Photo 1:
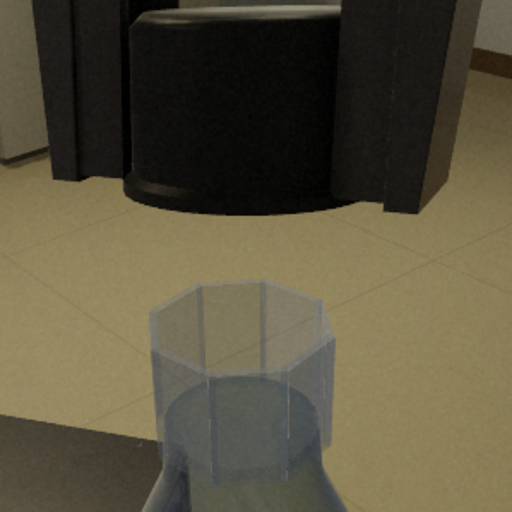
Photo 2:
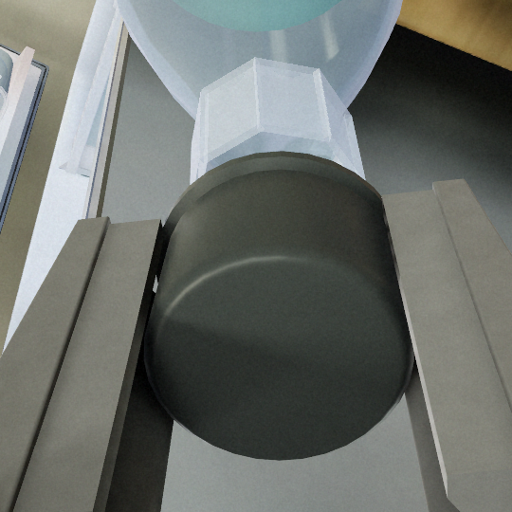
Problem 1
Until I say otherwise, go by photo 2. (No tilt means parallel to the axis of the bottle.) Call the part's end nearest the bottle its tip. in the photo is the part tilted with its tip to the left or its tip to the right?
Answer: right
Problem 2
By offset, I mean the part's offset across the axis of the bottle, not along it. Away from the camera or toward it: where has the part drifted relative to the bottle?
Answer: Toward it
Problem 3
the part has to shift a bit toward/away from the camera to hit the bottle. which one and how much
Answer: away, 4.2 mm
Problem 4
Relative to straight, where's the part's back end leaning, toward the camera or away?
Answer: It's leaning toward the camera.
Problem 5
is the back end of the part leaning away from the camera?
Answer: no
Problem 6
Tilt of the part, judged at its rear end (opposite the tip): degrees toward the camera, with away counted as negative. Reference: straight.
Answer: 12°
